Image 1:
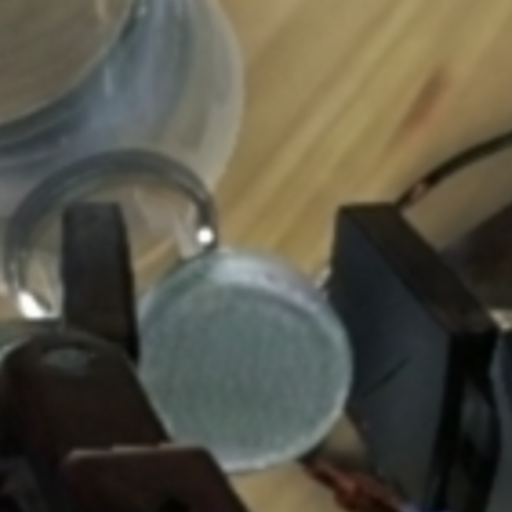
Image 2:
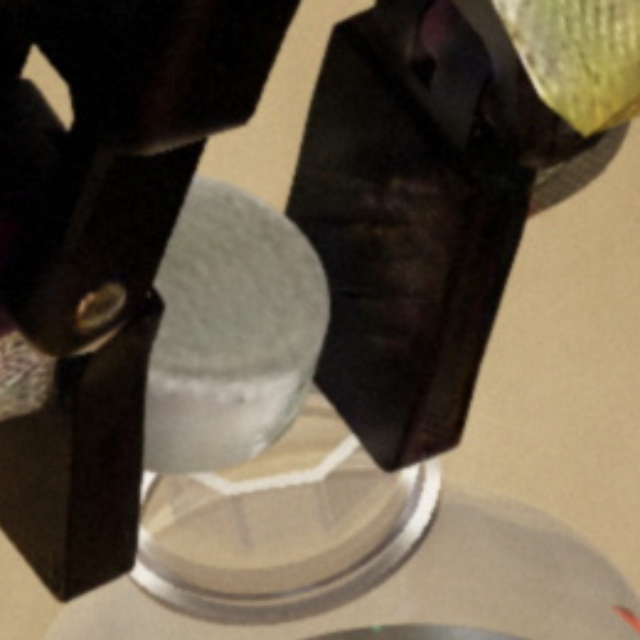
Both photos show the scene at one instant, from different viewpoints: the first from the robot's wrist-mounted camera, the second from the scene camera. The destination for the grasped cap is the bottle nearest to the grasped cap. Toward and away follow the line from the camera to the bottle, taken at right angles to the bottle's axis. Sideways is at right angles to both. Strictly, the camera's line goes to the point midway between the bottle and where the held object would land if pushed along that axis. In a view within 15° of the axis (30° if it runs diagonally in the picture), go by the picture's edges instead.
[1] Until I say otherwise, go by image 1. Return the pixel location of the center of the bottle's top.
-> [134, 292]

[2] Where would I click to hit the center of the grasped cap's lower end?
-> [230, 345]

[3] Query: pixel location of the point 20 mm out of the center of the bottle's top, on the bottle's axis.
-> [186, 399]

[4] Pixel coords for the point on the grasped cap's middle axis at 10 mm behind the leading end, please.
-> [246, 384]

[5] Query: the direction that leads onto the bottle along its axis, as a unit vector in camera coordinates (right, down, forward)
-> [-0.23, -0.55, 0.80]

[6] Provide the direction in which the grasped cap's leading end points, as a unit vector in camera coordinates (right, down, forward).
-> [-0.05, -0.34, 0.94]

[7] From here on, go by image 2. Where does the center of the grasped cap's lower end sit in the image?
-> [160, 357]

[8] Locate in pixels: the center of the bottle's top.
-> [267, 408]

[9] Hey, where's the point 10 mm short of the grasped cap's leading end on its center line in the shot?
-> [172, 281]

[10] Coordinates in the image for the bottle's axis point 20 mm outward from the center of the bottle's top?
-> [226, 243]

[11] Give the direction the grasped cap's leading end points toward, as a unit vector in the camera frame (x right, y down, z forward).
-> [-0.09, 0.62, 0.78]

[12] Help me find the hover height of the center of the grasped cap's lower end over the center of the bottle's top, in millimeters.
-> 11.9 mm

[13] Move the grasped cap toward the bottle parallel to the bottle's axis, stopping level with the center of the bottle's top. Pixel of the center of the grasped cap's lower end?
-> [185, 454]

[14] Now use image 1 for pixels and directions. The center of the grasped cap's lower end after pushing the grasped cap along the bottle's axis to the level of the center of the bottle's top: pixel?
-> [197, 285]

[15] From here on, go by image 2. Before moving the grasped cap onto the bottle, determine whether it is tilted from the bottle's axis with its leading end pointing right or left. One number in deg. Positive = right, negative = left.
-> -16

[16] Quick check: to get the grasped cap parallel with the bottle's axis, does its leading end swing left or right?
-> Right

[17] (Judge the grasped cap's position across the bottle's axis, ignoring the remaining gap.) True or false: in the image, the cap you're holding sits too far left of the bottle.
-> True

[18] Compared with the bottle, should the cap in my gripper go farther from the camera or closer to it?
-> It should go farther from the camera.

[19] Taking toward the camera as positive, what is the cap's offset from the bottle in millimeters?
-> 3.1 mm

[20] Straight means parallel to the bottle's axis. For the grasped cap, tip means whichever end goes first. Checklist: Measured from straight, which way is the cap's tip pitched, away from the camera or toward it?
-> The tip is pitched 9° away from the camera.

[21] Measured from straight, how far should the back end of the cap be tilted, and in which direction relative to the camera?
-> 9°, away from the camera

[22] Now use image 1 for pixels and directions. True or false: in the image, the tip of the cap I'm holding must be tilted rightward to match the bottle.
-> False

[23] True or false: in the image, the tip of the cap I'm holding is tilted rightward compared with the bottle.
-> True
